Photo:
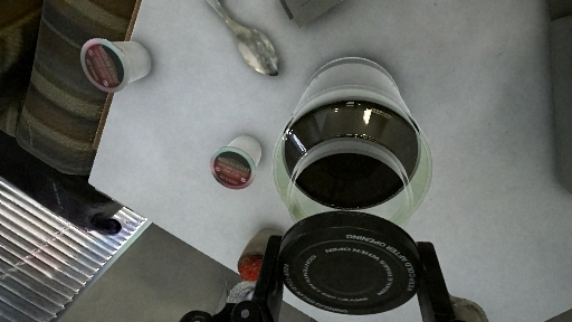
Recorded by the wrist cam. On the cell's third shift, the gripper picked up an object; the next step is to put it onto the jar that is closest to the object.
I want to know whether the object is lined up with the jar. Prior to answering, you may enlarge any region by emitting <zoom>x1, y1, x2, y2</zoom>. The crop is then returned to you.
<zoom>180, 2, 500, 322</zoom>
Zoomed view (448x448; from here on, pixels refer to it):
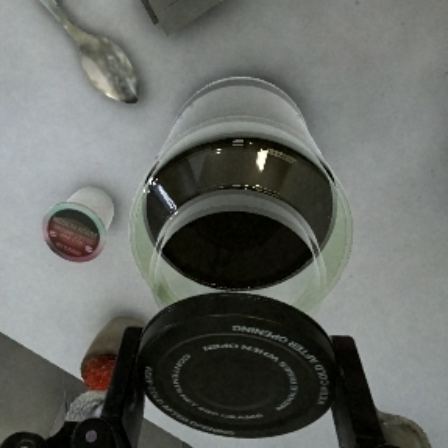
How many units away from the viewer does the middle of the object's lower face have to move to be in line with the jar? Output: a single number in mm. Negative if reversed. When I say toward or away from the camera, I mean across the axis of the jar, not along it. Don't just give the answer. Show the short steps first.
Leading end at (232, 361), jar at (233, 284)
Gap along the axis ≈ 10.3 mm
Pushed straight on, it lands at (233, 340)
Its miss has a component of 56.4 px away from the viewer
Scale that way ≈ 2.23 px/mm
Offset = 56.4 / 2.23 = 25.3 mm
Final answer: -25.3
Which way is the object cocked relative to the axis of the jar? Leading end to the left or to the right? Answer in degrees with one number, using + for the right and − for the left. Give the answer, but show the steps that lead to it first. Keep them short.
Leading end at (232, 361)
10 mm back along its center line: (233, 386)
If it were straight, that would be at (232, 383)
The difference has a component of 0.5 px to the right
At about 3.09 px/mm, that's 0.5 / 3.09 = 0.2 mm
Its rear end leans asin(0.2 / 10) = 1° that way, so its leading end points to the left
Final answer: -1
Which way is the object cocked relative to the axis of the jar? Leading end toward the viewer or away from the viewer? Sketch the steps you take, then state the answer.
Leading end at (232, 361)
10 mm back along its center line: (233, 386)
If it were straight, that would be at (232, 383)
The difference has a component of 3.2 px away from the viewer
At about 2.19 px/mm, that's 3.2 / 2.19 = 1.5 mm
Its rear end leans asin(1.5 / 10) = 9° that way, so its leading end points toward the viewer
Final answer: toward
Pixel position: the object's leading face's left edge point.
(139, 354)
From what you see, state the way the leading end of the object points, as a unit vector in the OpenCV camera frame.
[0.16, -0.57, 0.81]
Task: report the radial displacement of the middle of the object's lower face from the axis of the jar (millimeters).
25.3 mm
